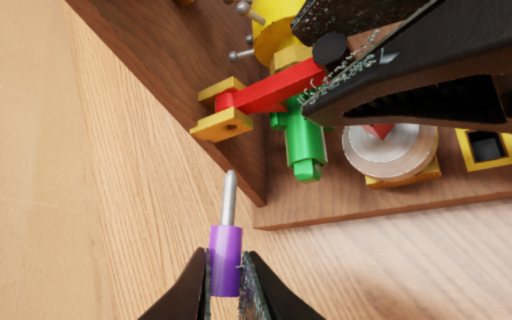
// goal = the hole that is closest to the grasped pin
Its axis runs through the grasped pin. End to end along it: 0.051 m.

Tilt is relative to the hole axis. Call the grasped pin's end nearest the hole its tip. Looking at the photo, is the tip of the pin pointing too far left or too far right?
It's pointing too far right.

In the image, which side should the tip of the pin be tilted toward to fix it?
Left

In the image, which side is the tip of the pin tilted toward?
Right

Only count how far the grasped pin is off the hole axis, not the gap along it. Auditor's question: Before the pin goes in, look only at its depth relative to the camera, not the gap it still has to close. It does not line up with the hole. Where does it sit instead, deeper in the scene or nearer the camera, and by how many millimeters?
Nearer the camera, 5.7 mm
